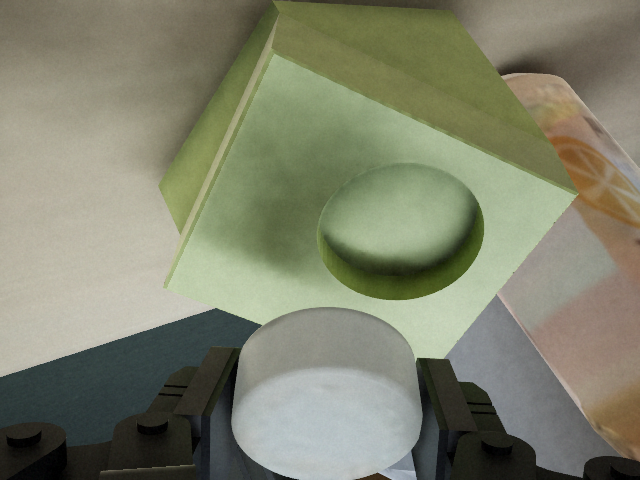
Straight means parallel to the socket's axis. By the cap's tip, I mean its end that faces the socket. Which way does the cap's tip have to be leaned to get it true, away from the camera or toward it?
Away

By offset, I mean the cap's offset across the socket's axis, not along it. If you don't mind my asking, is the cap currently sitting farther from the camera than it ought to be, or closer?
farther

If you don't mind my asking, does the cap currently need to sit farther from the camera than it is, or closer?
closer

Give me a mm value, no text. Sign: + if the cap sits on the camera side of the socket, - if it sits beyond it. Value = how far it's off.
-14.1

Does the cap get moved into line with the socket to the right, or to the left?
right
